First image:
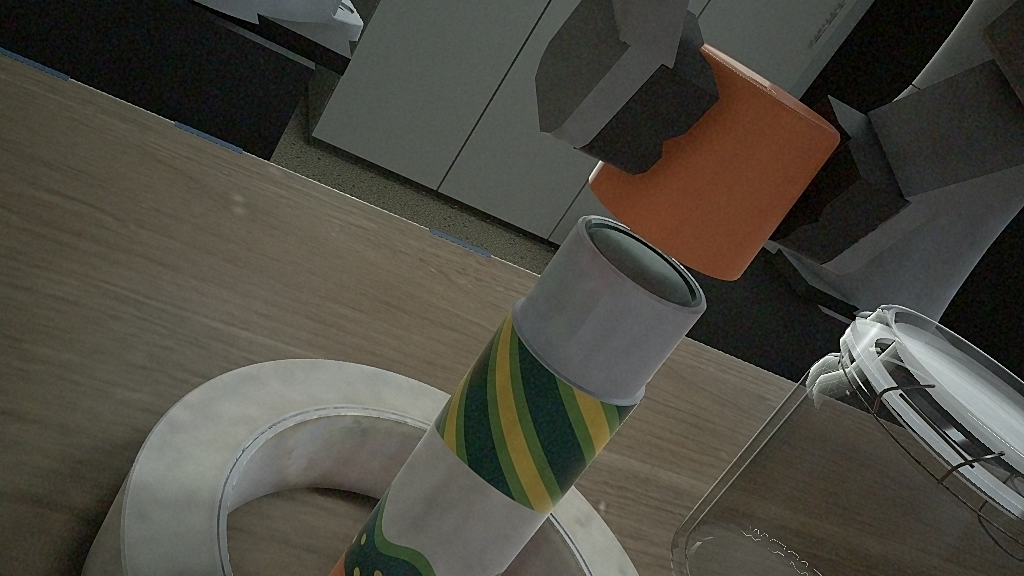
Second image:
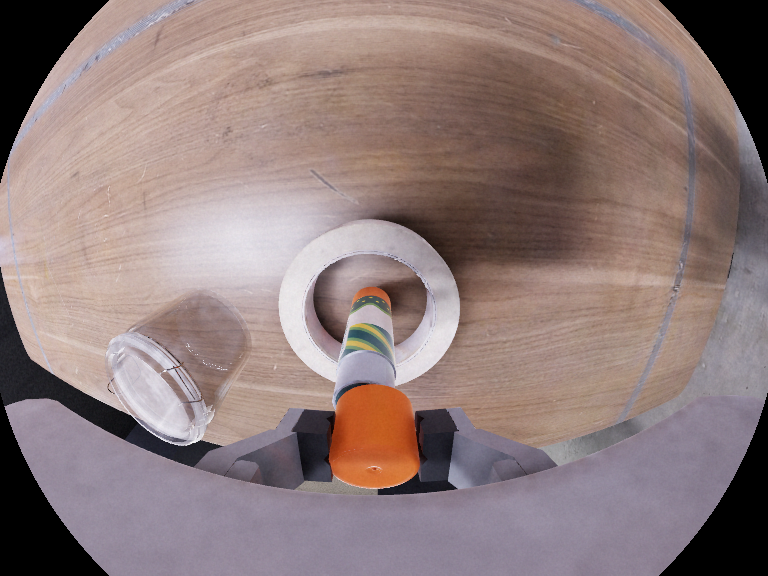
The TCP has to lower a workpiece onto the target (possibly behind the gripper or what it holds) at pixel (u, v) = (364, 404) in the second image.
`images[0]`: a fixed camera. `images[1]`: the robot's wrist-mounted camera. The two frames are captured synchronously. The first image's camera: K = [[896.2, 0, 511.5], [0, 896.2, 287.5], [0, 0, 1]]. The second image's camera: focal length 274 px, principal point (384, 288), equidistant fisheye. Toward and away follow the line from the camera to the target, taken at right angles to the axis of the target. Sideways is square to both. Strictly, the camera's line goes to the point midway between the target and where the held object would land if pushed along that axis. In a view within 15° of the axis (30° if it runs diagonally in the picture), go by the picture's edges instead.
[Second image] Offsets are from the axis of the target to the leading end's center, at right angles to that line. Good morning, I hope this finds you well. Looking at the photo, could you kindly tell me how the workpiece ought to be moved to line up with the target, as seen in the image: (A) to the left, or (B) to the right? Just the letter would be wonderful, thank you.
A

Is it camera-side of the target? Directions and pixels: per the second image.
Yes.

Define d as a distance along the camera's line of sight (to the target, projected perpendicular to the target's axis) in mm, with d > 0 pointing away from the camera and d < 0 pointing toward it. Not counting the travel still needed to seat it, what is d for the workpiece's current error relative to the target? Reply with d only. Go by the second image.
-4.7

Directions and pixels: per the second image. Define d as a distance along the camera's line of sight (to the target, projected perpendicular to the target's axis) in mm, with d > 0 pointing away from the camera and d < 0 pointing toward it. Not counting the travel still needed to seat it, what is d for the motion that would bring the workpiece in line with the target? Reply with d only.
4.7

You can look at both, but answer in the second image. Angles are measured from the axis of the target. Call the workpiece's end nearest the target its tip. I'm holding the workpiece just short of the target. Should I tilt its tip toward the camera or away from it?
Away from the camera.

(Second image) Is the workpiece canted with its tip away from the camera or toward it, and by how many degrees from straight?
Tip toward the camera, 2°

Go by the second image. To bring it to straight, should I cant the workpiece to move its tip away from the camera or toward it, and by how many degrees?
Tip away from the camera, 2°
